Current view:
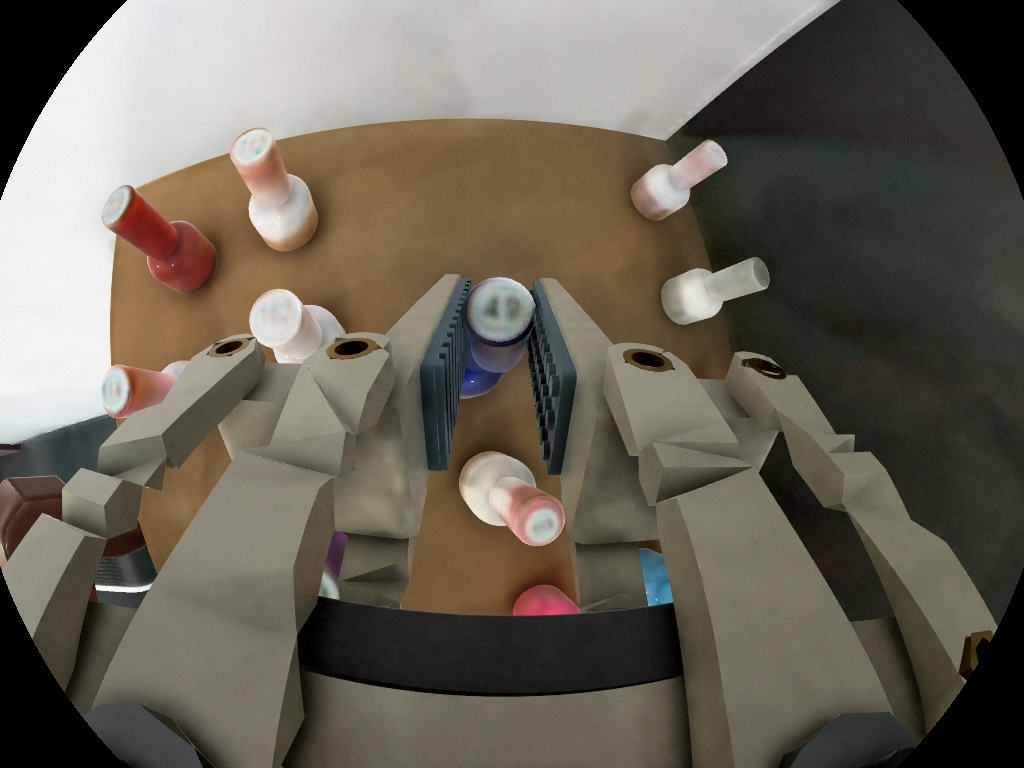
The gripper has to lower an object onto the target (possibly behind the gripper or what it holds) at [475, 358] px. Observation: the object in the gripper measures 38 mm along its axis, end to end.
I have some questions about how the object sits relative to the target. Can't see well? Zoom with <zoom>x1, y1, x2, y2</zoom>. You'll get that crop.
<zoom>390, 220, 610, 440</zoom>
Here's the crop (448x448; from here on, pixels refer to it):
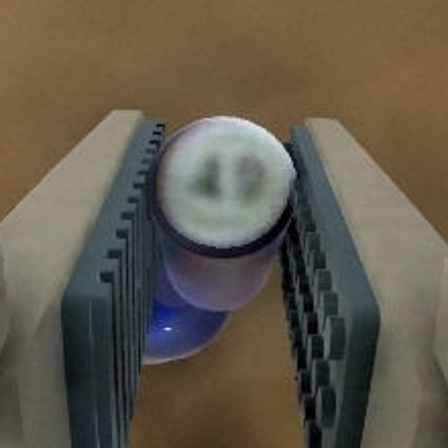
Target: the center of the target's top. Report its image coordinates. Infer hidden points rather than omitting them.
(174, 281)
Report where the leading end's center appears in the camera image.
(218, 260)
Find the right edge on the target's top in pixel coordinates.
(220, 283)
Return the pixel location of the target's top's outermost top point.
(175, 234)
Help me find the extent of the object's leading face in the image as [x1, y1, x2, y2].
[165, 210, 270, 311]
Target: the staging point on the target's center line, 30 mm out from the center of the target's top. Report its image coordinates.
(215, 256)
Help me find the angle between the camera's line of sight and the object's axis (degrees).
13.0
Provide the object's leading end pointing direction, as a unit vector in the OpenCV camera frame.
[-0.05, 0.13, 0.99]
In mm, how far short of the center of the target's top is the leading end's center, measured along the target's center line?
Can't tell exactly from nearly end-on: roughly 14 to 30 mm. A side view would settle it.
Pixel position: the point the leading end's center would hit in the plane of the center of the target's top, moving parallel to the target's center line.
(183, 280)
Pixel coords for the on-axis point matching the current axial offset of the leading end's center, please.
(207, 261)
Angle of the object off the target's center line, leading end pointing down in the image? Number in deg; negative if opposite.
+4.0
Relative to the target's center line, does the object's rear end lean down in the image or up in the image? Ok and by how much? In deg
4.0° up
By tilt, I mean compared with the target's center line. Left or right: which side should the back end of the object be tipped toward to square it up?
Right
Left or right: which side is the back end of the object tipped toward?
Left
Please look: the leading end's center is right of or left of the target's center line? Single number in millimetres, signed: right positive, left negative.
+2
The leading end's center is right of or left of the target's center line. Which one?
Right
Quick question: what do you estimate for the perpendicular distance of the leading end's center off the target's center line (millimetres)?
2
